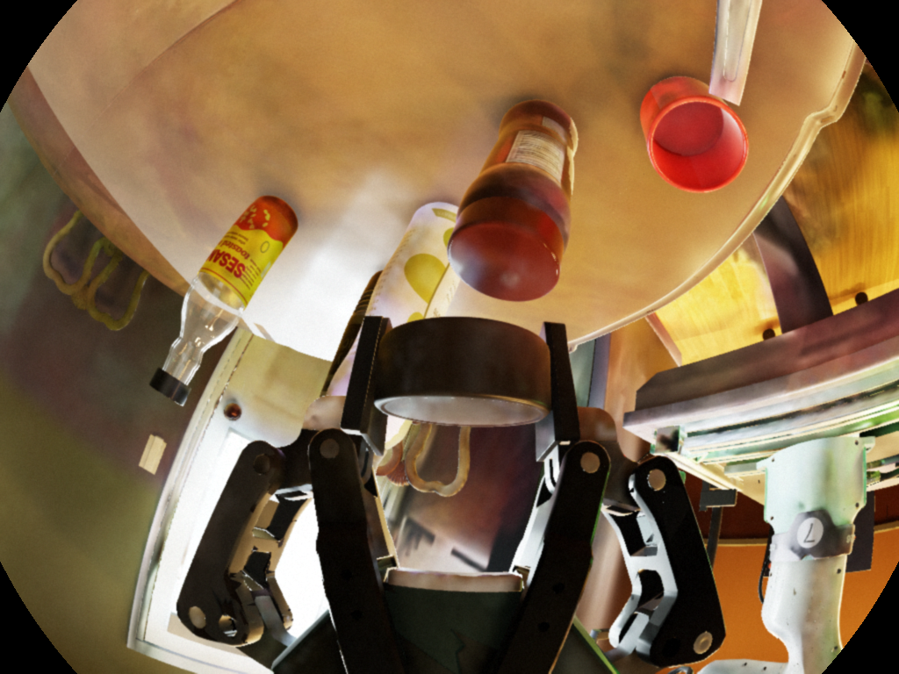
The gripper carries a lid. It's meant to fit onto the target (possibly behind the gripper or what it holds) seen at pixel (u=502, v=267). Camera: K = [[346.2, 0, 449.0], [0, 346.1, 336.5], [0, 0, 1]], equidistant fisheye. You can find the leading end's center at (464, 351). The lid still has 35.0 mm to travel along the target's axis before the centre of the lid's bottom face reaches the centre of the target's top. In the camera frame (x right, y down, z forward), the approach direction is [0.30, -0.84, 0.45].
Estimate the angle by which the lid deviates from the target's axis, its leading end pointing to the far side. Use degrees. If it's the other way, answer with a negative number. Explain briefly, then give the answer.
If it were straight, the lid would be seen about 65° from end-on
It's seen about 70° from end-on
Its back end leans 70 - 65 = 5° to the far side, so its leading end points to the near side
Answer: -5
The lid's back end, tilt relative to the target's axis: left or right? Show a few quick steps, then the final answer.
Leading end at (464, 351)
10 mm back along its center line: (463, 384)
If it were straight, that would be at (455, 382)
The difference has a component of 8.8 px right
At about 3.52 px/mm, that's 8.8 / 3.52 = 2.5 mm
Its back end leans asin(2.5 / 10) = 14° that way, so its leading end points left
Answer: right
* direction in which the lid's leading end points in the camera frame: [0.05, -0.93, 0.38]
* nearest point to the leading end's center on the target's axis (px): (476, 355)
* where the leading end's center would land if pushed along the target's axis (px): (492, 264)
